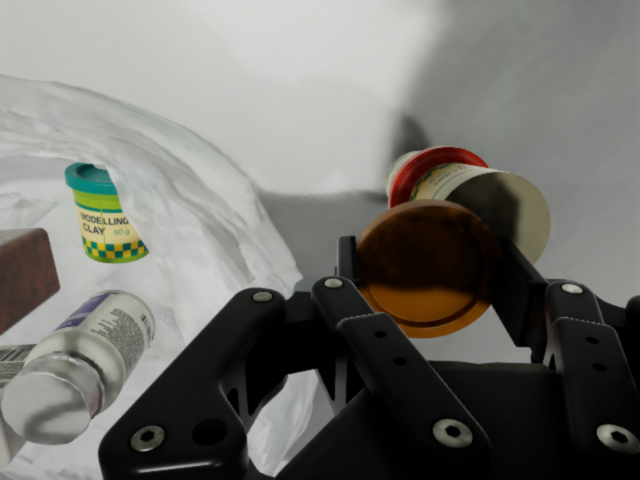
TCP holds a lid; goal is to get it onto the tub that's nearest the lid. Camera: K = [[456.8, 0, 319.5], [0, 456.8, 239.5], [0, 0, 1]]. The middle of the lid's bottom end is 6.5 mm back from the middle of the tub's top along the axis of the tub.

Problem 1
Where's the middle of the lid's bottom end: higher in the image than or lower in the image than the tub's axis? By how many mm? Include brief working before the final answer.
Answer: Leading end at [423, 267], tub at [491, 231]
Gap along the axis ≈ 6.5 mm
Pushed straight on, it lands at [418, 261]
Its miss has a component of 29.3 px toward the bottom of the picture
Scale that way ≈ 2.65 px/mm
Offset = 29.3 / 2.65 = 11.1 mm
So: lower, 11.1 mm
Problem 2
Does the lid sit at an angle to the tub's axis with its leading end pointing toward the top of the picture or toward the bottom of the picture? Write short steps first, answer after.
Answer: Leading end at [423, 267]
10 mm back along its center line: [428, 281]
If it were straight, that would be at [431, 278]
The difference has a component of 3.8 px toward the bottom of the picture
At about 2.84 px/mm, that's 3.8 / 2.84 = 1.3 mm
Its rear end leans asin(1.3 / 10) = 7° that way, so its leading end points toward the top of the picture
So: up
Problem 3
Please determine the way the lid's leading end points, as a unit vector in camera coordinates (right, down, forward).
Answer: [0.04, -0.41, 0.91]
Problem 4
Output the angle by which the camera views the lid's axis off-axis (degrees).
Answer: 29 degrees
